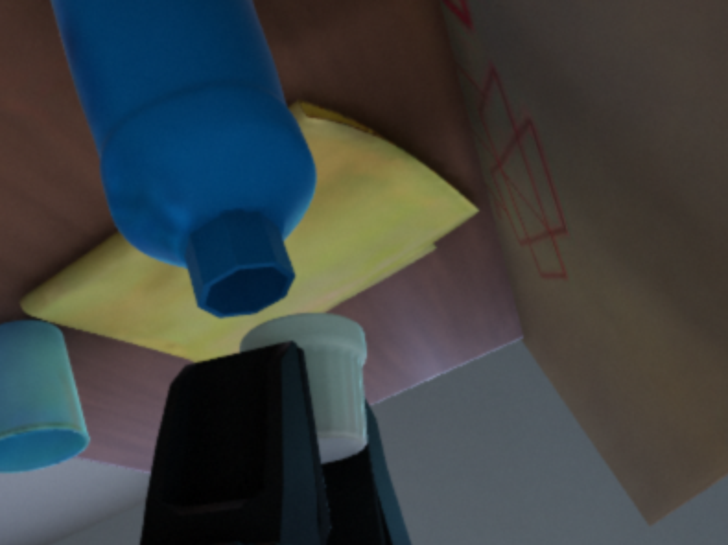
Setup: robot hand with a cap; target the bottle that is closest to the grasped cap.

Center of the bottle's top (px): (246, 291)
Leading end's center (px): (301, 338)
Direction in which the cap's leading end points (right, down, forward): [-0.11, -0.87, 0.49]

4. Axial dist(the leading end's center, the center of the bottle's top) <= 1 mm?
No
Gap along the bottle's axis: 0.0099 m
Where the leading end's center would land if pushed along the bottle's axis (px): (287, 299)

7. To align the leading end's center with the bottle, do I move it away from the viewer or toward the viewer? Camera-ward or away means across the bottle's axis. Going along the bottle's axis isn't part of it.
Toward

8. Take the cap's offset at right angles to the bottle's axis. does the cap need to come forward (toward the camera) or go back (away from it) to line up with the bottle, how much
forward, 8.7 mm
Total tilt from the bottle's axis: 11°
